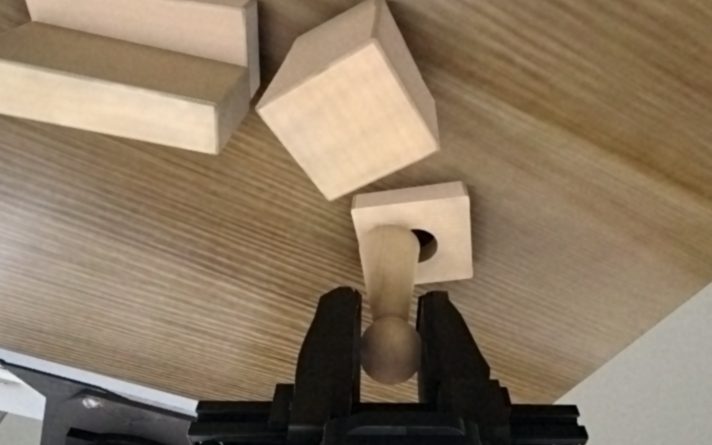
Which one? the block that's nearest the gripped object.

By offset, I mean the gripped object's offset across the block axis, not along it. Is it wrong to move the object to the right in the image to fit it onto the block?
No
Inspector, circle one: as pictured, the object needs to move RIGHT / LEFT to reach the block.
Right
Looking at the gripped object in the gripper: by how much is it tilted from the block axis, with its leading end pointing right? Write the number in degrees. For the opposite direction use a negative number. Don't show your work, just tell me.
-1
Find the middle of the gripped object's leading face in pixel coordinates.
[389, 247]
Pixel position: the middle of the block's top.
[415, 245]
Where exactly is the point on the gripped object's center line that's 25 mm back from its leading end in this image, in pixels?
[390, 292]
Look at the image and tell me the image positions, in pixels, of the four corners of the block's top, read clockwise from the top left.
[349, 209], [469, 194], [474, 278], [369, 289]
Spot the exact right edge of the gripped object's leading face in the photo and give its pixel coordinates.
[419, 246]
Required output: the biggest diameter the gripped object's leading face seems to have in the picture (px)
61
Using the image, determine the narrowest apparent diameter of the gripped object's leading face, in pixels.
46
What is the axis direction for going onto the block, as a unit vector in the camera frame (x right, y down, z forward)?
[0.01, -0.59, 0.80]
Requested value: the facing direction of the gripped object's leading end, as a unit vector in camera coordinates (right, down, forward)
[-0.01, -0.59, 0.81]
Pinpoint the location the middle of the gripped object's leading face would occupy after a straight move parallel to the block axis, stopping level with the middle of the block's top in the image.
[389, 246]
